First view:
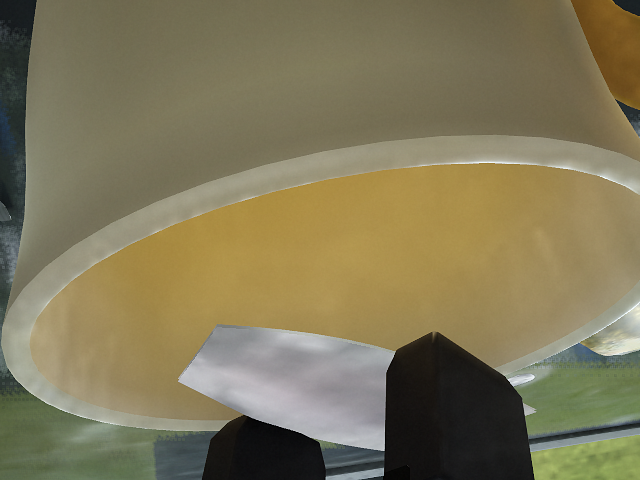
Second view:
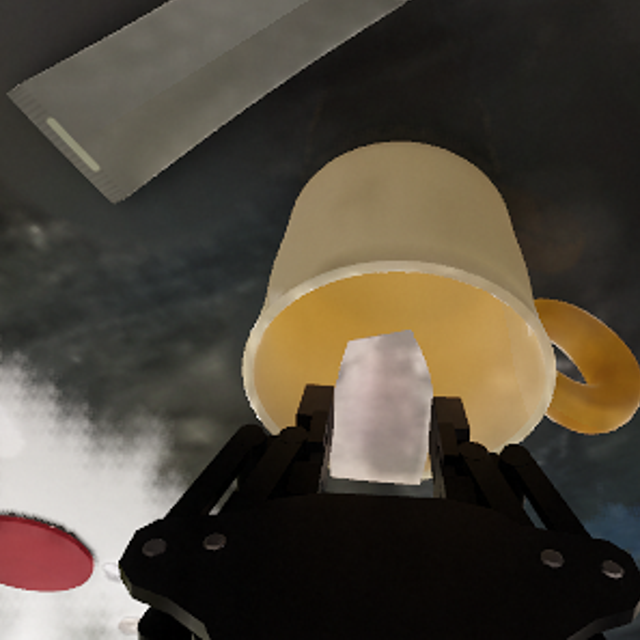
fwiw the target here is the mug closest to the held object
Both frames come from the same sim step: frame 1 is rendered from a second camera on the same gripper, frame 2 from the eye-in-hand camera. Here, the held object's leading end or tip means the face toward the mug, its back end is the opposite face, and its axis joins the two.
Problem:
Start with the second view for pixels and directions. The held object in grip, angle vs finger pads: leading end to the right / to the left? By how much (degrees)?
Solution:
Hard to tell from this view: probably between 12 deg left and 27 deg right. I'd look again from closer, or from another side.

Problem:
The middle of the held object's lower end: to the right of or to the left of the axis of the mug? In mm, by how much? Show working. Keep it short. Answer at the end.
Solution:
Leading end at (385, 395), mug at (398, 388)
Gap along the axis ≈ 4.0 mm
Pushed straight in, it lands at (385, 384)
Its miss has a component of 12.8 px to the left
Scale that way ≈ 3.38 px/mm
Offset = 12.8 / 3.38 = 3.8 mm
So: 3.8 mm left

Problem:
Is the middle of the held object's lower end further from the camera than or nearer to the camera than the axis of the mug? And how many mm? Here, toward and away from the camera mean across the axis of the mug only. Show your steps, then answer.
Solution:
The second view: leading end at (385, 395), mug at (398, 388)
The first view: leading end at (334, 376), mug at (353, 341)
Let g be the gap along the axis, d the offset away from the second view's camera, and s the offset to the right in the second view
s ≈ -3.8 mm
In the second view it looks 2.0 mm out along the axis: 0.74 g + 0.67 d + 0.01 s = 2.0
In the first view it looks -3.7 mm across the axis (right is positive): 0.69 d + 0.73 s = -3.7
Solving: g = 4.0 mm, d = -1.3 mm
So: 1.3 mm nearer

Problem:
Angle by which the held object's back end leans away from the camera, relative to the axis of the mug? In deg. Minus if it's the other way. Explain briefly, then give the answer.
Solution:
If it were straight, the held object would be seen about 49° from end-on
It's seen about 42° from end-on
Its back end leans 49 - 42 = 7° nearer to the camera, so its leading end points further from the camera
So: -7
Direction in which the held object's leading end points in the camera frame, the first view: [-0.08, -0.84, 0.54]
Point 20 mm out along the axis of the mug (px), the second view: (397, 444)
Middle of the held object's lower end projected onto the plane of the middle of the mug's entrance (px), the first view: (329, 350)
